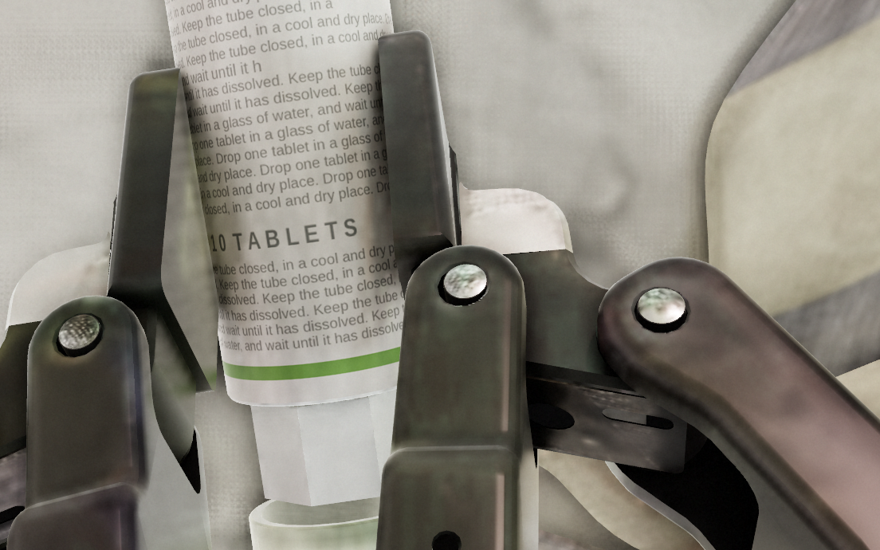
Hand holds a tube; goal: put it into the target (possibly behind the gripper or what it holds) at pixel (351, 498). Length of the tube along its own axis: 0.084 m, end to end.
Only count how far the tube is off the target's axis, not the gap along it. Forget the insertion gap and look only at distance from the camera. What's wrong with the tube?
Too close to the camera.

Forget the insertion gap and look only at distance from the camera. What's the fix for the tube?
Move it away from the camera.

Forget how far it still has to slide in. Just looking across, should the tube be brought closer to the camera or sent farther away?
farther away

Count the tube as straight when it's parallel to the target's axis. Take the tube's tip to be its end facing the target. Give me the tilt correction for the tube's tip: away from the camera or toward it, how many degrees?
Toward the camera, 5°
